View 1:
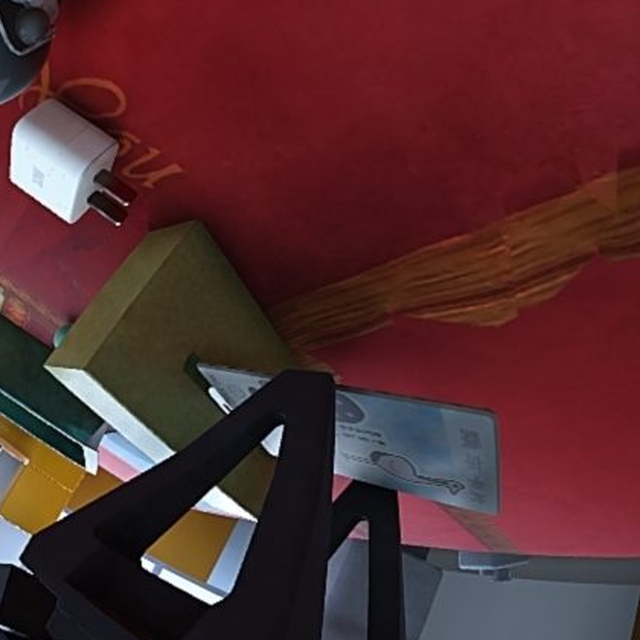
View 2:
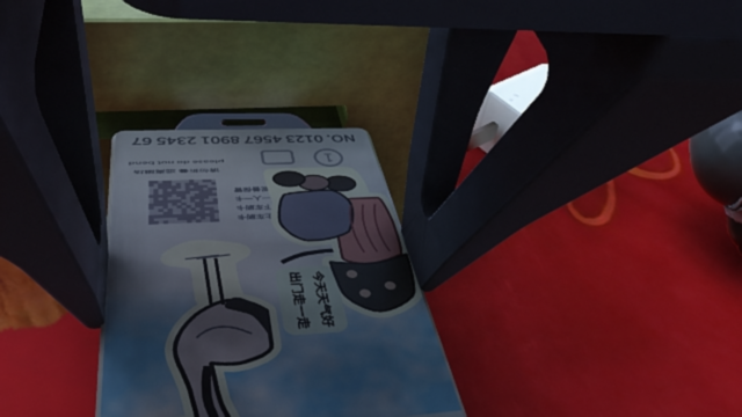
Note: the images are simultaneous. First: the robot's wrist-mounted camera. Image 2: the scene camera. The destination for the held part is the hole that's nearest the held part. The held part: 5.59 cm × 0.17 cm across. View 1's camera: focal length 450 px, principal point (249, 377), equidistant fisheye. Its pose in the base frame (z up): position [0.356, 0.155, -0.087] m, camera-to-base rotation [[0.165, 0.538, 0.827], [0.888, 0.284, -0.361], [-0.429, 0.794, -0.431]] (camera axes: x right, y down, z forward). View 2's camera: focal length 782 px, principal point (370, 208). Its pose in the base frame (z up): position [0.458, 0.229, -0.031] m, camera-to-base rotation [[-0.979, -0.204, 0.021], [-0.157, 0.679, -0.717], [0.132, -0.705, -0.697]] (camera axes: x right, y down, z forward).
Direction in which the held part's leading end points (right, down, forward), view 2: [-0.20, -0.66, 0.72]
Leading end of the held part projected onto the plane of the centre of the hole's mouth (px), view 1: (222, 408)
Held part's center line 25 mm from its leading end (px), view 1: (278, 422)
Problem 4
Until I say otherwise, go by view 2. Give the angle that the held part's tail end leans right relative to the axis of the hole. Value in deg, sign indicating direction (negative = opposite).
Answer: -1
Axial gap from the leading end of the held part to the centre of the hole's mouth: 1.1 mm
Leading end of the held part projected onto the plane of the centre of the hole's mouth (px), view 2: (241, 111)
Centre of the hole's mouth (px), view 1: (233, 411)
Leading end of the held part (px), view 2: (242, 114)
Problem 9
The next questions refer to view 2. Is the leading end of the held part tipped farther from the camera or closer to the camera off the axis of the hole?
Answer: Farther
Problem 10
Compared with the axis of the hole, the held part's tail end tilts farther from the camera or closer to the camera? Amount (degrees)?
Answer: 4° closer
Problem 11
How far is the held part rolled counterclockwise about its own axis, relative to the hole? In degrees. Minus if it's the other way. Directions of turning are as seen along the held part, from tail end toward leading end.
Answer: -1
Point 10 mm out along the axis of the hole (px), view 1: (254, 414)
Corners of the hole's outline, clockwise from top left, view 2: (70, 112), (349, 105), (345, 130), (74, 139)
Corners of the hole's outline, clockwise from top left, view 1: (192, 349), (274, 444), (267, 460), (181, 367)
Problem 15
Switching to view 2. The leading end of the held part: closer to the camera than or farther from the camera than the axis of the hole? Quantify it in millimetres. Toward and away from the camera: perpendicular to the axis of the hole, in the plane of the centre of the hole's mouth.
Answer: 2.2 mm closer
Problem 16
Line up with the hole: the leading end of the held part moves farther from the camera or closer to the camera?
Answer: Farther
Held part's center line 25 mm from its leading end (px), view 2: (252, 184)
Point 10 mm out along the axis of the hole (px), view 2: (219, 150)
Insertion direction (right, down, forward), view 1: [-0.77, -0.07, 0.64]
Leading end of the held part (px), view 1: (224, 409)
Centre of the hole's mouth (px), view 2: (215, 122)
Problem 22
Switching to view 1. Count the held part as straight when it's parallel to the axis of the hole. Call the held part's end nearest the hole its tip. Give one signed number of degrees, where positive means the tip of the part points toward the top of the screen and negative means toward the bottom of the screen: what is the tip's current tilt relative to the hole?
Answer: 4
